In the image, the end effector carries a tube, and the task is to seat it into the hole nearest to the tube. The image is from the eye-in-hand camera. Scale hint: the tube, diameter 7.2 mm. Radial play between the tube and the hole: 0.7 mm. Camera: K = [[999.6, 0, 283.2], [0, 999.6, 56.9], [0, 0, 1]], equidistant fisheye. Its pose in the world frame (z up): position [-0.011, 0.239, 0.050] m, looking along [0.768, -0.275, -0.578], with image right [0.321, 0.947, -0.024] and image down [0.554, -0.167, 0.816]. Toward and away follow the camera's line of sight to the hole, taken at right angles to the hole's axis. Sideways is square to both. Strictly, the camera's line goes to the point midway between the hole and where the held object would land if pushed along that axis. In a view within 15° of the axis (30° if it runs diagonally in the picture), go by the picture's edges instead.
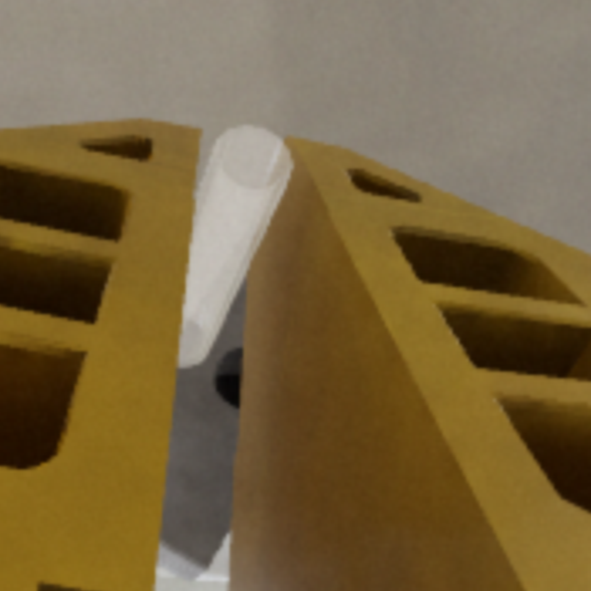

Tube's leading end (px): [181, 338]
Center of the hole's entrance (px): [246, 378]
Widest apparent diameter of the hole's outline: 67 px
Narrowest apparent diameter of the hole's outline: 61 px
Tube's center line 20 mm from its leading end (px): [209, 268]
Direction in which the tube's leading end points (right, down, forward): [-0.23, 0.59, 0.77]
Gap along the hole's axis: 11.9 mm
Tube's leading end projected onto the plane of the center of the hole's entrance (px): [171, 367]

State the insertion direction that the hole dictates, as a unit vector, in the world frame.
[0.86, -0.51, 0.00]

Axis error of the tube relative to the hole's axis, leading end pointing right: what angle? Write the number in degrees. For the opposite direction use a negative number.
-0.4

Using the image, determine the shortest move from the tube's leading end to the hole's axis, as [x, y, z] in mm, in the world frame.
[4.9, 8.4, 0.5]

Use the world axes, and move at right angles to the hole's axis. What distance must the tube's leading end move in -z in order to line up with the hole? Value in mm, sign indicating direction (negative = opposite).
-0.5

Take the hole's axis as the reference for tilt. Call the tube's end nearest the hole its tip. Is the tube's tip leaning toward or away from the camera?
It's leaning toward the camera.

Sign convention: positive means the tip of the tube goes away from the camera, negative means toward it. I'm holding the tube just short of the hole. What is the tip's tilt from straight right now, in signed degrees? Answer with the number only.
-2.7

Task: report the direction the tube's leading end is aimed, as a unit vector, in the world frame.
[0.85, -0.53, 0.04]
